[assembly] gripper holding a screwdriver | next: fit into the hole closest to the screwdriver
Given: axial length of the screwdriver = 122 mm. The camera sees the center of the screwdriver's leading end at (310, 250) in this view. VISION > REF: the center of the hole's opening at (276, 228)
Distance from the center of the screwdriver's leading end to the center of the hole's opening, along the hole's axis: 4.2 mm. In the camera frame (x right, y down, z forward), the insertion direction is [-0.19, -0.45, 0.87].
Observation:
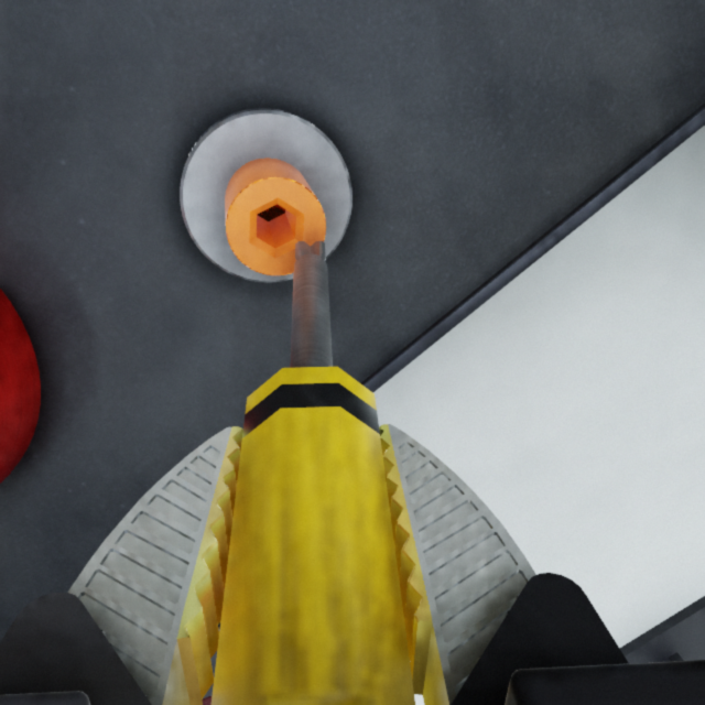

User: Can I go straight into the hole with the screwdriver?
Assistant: No. Tilt the screwdriver's back end 11 deg right and 8 deg toward the camera, pivoting on its leading end. Shift the screwdriver 6.6 mm left and 7.9 mm toward the camera. Then slide it straight in.
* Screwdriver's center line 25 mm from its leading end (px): (310, 299)
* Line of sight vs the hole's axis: 16 deg
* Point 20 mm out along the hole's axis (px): (283, 250)
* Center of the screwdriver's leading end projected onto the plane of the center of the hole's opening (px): (308, 246)
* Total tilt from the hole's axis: 13 deg
